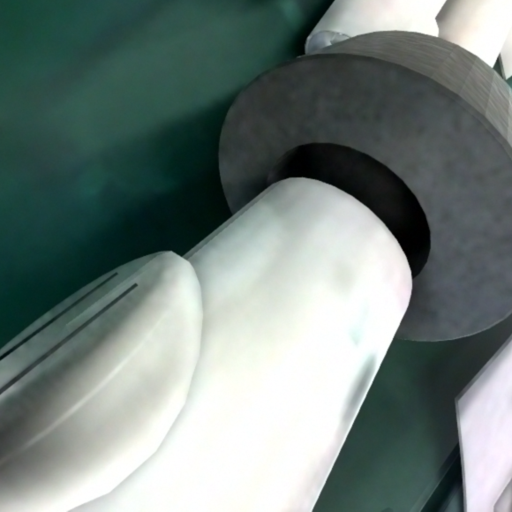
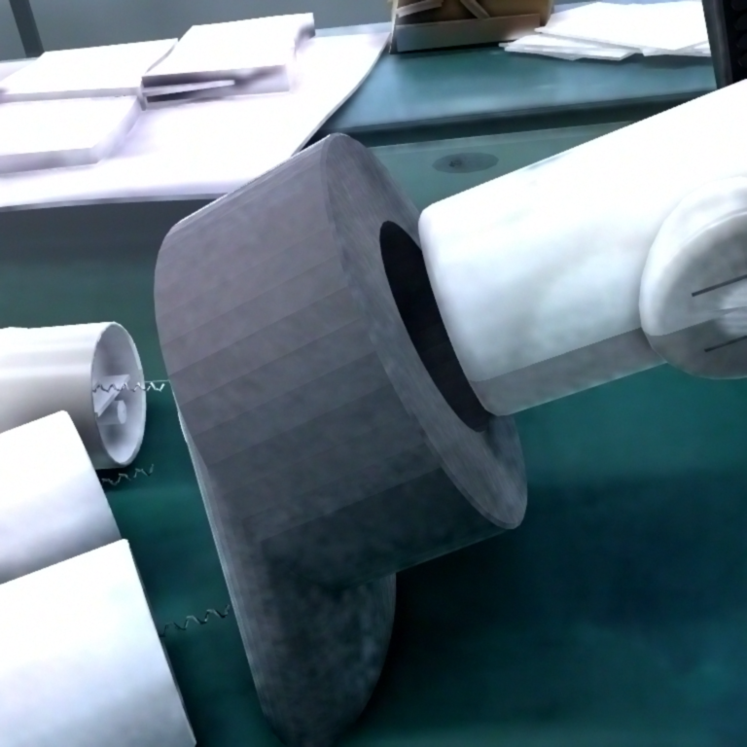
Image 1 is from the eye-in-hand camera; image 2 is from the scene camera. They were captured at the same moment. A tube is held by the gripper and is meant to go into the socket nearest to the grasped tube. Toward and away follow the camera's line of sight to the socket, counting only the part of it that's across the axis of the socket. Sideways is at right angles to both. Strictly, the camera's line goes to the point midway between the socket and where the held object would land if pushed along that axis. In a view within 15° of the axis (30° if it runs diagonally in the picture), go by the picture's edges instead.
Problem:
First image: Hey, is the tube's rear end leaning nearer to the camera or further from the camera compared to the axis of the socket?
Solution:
Further

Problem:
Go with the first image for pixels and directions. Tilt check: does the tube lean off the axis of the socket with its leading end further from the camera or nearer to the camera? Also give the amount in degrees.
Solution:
6° nearer

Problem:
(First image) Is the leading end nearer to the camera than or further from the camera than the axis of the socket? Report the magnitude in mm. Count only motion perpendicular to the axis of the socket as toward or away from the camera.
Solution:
5.4 mm further

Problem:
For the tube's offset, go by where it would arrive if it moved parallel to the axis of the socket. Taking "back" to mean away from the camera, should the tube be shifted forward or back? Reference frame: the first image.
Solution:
forward

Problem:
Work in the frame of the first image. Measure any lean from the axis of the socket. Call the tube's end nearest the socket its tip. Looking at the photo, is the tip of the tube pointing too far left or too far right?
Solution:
It's pointing too far right.

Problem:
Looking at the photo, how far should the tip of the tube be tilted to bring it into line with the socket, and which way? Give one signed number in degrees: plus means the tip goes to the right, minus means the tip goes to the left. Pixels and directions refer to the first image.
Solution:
-3°
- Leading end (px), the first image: (330, 244)
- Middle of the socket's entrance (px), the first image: (336, 222)
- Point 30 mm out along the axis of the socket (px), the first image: (270, 314)
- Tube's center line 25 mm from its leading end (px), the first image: (269, 320)
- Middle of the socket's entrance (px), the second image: (437, 325)
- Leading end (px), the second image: (454, 315)
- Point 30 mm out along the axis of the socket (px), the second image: (579, 258)
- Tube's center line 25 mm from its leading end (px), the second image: (573, 272)
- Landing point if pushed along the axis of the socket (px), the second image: (442, 321)
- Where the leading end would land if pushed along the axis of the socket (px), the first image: (335, 238)

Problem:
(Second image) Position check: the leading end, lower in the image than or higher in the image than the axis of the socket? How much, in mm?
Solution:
0.4 mm higher
